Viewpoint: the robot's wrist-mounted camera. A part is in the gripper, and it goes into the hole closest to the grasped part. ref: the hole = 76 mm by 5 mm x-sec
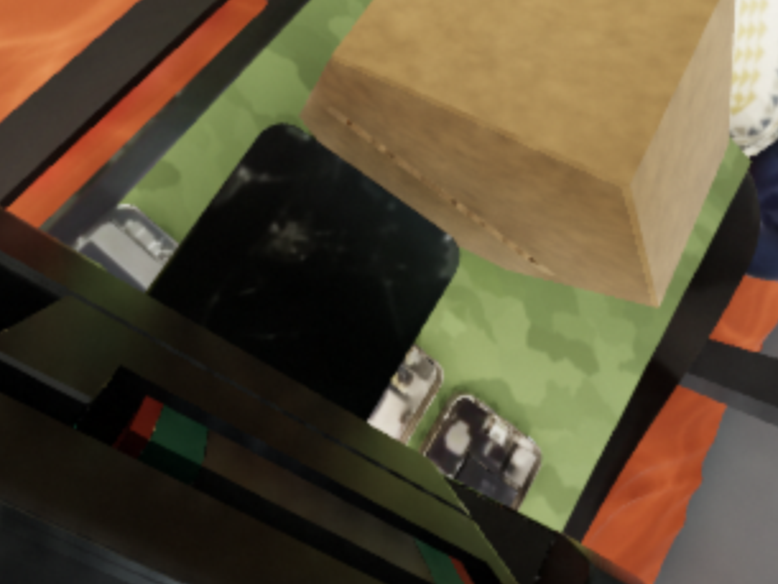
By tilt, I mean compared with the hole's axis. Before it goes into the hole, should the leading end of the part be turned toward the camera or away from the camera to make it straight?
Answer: away

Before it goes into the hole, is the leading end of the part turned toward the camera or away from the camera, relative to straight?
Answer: toward

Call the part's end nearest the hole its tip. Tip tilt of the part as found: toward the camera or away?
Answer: As found, the tip is tilted 4° toward the camera.

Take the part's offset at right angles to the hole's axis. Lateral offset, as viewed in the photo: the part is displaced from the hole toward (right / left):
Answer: Left

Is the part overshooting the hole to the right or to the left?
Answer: left

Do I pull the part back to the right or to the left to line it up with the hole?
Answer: right
